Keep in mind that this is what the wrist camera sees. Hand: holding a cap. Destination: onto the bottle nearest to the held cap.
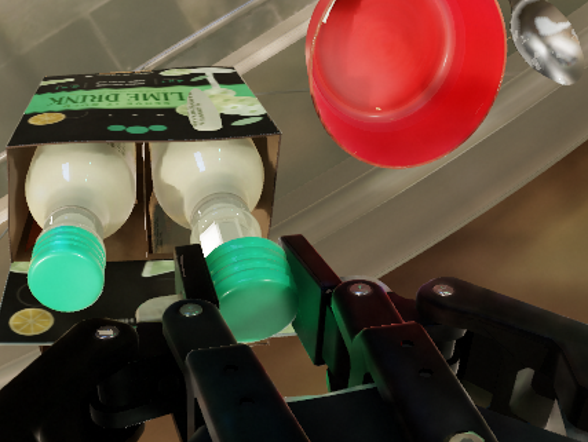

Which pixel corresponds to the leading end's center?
[242, 268]

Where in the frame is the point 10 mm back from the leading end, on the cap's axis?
[249, 294]

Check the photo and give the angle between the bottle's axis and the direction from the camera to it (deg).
34

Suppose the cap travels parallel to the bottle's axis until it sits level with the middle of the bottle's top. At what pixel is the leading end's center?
[229, 225]

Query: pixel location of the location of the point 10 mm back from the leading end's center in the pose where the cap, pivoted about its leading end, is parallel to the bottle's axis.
[249, 289]

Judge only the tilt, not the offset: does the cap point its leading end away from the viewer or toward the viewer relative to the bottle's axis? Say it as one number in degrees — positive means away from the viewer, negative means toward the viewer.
-11

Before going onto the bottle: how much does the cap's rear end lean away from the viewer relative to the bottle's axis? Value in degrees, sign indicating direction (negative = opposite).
11

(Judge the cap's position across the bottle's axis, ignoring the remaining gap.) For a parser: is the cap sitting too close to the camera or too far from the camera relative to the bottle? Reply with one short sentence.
It is too close to the camera.

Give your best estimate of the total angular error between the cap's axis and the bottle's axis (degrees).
11
